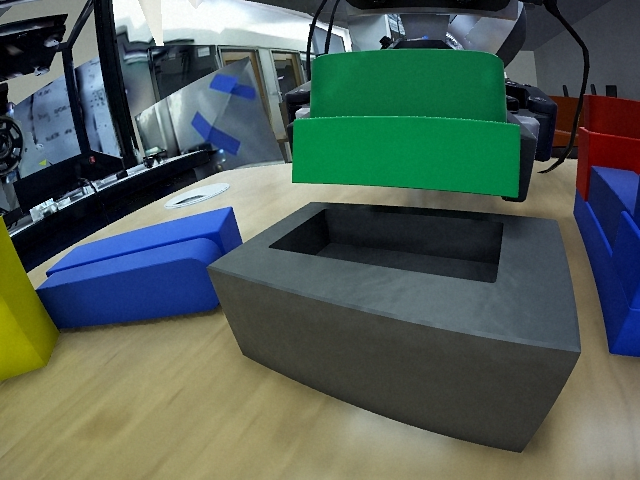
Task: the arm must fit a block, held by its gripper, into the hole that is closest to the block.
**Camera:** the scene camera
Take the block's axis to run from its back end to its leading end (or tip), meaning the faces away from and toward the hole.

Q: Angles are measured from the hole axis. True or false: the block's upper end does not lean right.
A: false
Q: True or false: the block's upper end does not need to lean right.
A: true
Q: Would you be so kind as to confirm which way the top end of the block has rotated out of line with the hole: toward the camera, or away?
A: Away
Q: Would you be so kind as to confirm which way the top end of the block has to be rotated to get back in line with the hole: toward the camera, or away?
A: Toward
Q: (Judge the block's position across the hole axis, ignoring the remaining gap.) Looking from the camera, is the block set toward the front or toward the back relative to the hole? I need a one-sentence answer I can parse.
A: It is set toward the back.
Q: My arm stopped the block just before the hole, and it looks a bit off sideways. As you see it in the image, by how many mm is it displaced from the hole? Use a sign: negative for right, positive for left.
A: -6.8 mm
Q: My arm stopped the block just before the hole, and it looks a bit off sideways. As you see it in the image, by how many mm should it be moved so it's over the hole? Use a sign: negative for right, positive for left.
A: +6.8 mm
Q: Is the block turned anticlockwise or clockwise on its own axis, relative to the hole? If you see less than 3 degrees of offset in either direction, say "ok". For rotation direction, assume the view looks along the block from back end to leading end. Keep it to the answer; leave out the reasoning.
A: anticlockwise
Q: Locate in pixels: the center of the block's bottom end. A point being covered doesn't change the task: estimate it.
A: (405, 187)
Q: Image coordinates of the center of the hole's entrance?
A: (386, 235)
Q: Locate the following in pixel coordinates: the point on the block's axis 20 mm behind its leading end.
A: (407, 123)
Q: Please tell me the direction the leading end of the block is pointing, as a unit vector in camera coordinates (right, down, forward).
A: [-0.03, 0.98, 0.19]
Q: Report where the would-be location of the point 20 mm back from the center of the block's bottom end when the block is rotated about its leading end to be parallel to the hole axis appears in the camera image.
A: (399, 122)
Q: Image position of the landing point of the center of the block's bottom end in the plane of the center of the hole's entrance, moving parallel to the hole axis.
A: (408, 217)
